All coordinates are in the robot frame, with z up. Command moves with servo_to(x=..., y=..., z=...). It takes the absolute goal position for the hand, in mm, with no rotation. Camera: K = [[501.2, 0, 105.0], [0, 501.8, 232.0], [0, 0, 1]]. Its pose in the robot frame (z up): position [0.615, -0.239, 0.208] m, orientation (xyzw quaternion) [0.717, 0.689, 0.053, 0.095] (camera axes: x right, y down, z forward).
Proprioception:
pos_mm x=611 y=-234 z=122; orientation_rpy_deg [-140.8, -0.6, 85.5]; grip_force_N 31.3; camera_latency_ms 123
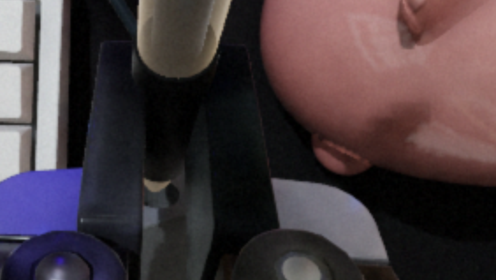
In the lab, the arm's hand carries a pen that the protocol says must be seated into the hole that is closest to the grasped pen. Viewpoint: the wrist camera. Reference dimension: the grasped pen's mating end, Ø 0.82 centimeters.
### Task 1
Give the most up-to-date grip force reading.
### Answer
31.3 N

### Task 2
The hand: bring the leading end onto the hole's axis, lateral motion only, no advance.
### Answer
servo_to(x=609, y=-233, z=119)

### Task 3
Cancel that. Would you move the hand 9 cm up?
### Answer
servo_to(x=611, y=-234, z=212)
